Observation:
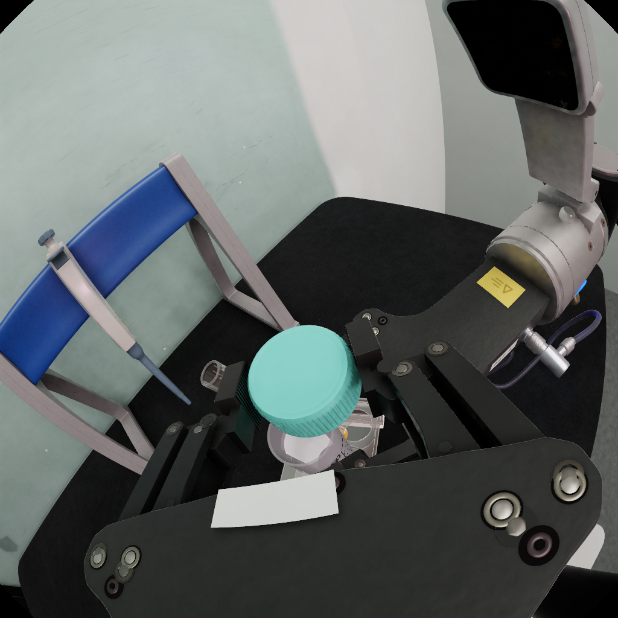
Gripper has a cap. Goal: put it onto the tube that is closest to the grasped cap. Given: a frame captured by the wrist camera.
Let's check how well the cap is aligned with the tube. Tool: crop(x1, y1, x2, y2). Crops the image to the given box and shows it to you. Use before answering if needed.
crop(190, 320, 420, 550)
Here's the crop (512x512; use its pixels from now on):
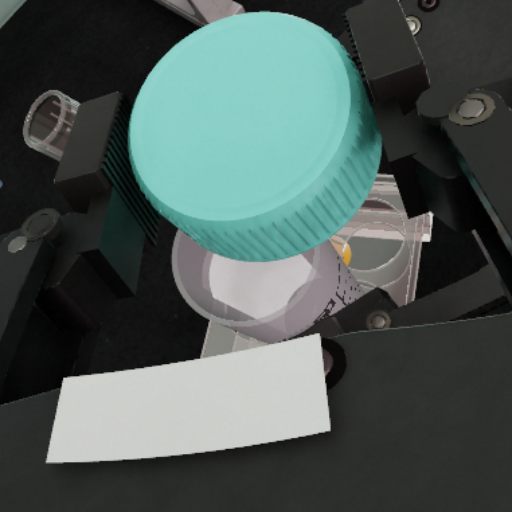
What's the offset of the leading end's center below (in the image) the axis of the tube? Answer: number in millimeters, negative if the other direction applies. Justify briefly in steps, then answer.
Leading end at (267, 151), tube at (243, 251)
Gap along the axis ≈ 24.9 mm
Pushed straight on, it lands at (302, 204)
Its miss has a component of 41.8 px toward the top of the picture
Scale that way ≈ 5.17 px/mm
Offset = 41.8 / 5.17 = 8.1 mm
Answer: -8.1
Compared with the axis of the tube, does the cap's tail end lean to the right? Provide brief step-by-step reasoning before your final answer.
Leading end at (267, 151)
10 mm back along its center line: (244, 121)
If it were straight, that would be at (247, 121)
The difference has a component of 3.6 px to the left
At about 7.17 px/mm, that's 3.6 / 7.17 = 0.5 mm
Its tail end leans asin(0.5 / 10) = 3° that way, so its leading end points to the right
Answer: No
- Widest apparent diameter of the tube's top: 153 px
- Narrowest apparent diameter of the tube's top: 141 px
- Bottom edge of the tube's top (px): (242, 327)
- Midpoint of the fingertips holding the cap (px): (244, 75)
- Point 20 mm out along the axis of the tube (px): (205, 218)
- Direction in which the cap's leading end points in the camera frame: [0.31, 0.62, 0.72]
